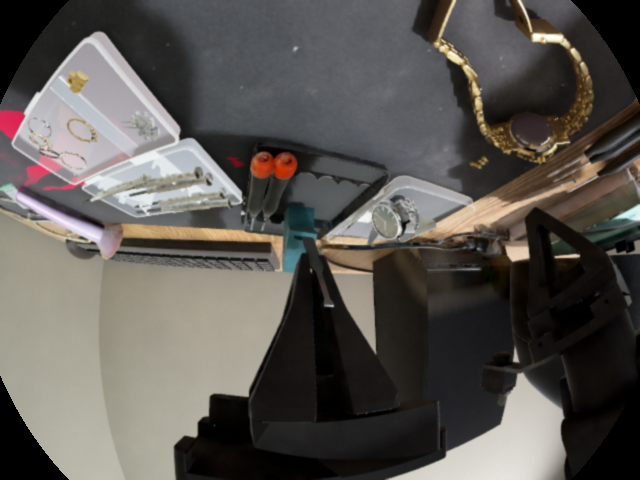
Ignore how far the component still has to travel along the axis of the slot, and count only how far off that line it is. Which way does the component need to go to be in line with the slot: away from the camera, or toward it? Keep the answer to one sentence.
It needs to go away from the camera.
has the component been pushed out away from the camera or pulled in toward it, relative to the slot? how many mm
pulled in toward the camera, 3 mm
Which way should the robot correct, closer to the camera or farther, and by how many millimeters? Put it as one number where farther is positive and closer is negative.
+3 mm
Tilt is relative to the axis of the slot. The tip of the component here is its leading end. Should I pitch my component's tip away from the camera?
Yes.
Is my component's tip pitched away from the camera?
No.
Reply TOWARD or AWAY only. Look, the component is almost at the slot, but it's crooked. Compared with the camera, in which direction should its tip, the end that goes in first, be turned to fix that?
AWAY
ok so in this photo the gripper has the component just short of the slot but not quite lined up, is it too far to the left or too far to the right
too far to the right
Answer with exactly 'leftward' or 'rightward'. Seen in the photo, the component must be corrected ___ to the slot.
leftward
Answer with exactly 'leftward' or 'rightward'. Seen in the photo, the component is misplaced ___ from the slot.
rightward
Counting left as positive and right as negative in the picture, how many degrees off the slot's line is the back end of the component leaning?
3°
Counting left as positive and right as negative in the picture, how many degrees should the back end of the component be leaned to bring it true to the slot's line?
-3°
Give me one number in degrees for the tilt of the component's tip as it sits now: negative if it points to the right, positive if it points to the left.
-3°
